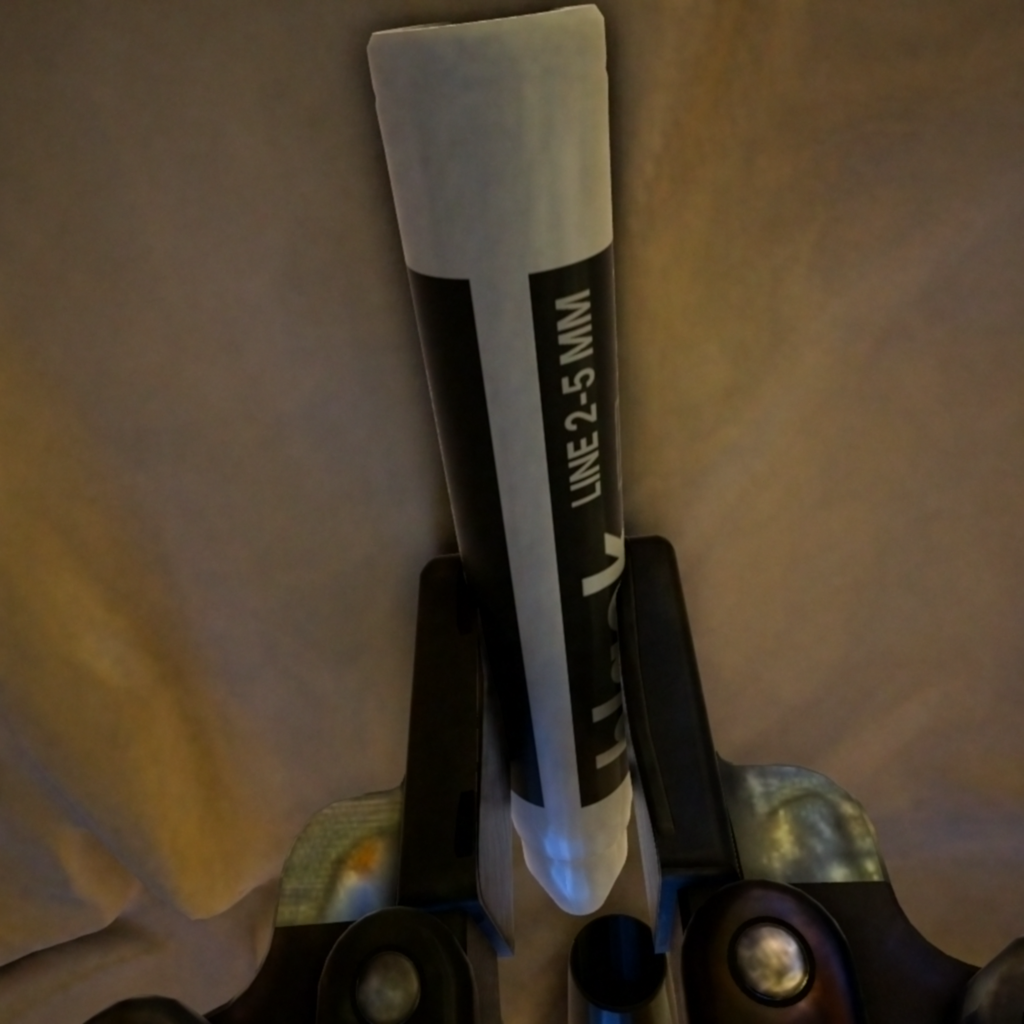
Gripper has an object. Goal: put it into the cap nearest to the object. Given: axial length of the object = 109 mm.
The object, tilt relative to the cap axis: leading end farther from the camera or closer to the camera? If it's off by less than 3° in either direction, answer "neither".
neither
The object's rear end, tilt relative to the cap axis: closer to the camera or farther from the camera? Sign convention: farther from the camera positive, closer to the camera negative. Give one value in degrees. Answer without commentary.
-1
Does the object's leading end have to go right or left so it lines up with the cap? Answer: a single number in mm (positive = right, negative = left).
4.7
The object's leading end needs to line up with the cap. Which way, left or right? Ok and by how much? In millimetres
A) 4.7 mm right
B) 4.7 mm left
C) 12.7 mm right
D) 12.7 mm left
A
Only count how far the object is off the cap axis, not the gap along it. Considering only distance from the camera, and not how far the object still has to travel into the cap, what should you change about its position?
Move it farther from the camera
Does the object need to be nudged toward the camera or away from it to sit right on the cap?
Away from it
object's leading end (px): (579, 889)
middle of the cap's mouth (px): (618, 959)
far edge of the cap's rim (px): (613, 915)
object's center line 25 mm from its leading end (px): (567, 773)
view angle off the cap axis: 30°
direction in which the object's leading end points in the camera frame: [0.11, 0.84, 0.53]
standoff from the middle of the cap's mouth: 21.3 mm
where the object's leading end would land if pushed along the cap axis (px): (589, 970)
